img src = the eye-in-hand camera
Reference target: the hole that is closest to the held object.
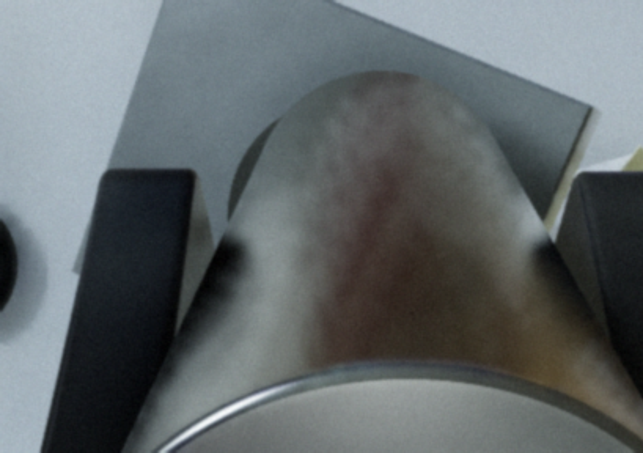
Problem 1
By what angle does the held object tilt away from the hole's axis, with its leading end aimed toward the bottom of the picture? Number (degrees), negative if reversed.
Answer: -16
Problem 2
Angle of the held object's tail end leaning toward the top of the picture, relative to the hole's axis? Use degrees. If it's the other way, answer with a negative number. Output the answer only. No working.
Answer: -16
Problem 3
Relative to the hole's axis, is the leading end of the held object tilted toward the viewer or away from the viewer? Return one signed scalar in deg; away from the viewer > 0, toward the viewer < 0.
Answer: 11
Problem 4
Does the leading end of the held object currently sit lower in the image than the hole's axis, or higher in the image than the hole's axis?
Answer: higher
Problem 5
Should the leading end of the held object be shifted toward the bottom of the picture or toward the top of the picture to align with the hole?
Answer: down
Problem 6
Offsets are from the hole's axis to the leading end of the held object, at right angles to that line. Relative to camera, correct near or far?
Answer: Far
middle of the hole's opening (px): (340, 222)
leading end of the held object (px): (381, 196)
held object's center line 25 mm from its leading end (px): (384, 267)
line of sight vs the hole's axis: 18°
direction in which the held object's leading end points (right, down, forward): [-0.03, -0.31, 0.95]
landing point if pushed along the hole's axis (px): (403, 190)
